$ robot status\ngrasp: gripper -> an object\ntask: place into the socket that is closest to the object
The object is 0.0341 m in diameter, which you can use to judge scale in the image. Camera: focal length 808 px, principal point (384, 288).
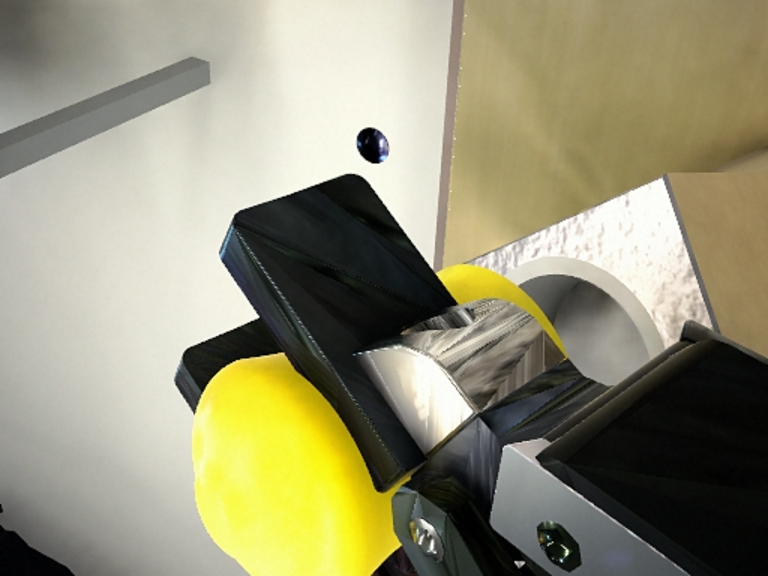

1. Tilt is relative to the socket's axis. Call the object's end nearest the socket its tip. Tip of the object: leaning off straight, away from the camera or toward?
Toward

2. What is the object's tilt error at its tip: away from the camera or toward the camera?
The tip is off by 8° toward the camera.

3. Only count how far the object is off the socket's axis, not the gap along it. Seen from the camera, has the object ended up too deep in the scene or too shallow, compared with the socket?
Too shallow

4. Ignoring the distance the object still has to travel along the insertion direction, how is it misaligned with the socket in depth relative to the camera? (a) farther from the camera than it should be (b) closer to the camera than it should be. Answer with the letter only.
b

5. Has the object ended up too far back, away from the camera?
No

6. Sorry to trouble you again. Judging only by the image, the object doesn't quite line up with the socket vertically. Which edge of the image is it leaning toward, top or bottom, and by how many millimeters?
Top, 4.2 mm

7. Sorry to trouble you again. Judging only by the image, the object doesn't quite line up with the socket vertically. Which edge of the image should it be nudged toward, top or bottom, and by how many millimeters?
Bottom, 4.2 mm

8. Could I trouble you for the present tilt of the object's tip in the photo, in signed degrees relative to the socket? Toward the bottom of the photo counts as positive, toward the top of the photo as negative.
-11°
